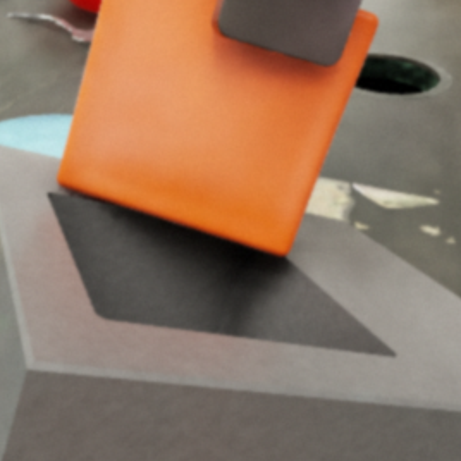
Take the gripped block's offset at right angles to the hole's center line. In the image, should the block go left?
No

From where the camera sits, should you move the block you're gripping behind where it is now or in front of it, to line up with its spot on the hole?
In front

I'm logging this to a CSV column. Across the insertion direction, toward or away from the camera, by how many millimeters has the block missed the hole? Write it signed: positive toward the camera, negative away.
-37.5
